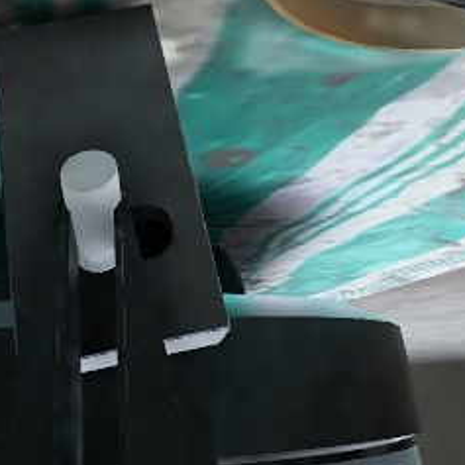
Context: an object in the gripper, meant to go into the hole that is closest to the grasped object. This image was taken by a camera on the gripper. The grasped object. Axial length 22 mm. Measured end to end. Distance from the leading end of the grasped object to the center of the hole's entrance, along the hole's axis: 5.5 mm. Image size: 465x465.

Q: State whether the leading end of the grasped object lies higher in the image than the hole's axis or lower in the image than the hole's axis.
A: lower
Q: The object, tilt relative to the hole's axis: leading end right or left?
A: right
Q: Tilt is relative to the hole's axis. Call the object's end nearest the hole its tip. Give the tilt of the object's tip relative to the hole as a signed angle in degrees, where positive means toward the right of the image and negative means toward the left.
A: +4.3°
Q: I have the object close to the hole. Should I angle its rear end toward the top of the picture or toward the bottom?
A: Bottom
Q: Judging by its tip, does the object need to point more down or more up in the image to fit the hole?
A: up
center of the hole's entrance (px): x=143, y=230
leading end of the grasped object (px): x=101, y=251
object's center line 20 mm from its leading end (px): x=83, y=178
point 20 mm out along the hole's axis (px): x=139, y=204
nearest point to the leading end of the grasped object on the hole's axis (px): x=142, y=224
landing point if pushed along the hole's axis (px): x=104, y=257
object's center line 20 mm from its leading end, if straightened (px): x=90, y=227
